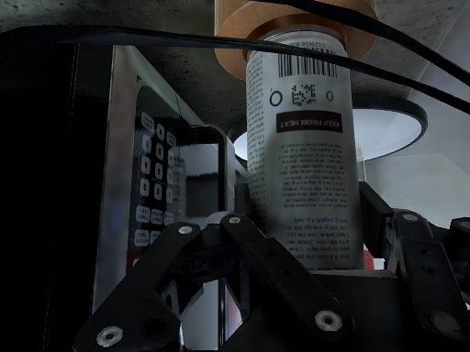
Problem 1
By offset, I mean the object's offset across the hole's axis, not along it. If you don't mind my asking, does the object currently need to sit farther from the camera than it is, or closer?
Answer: farther
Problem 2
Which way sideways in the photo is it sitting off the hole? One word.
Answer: right
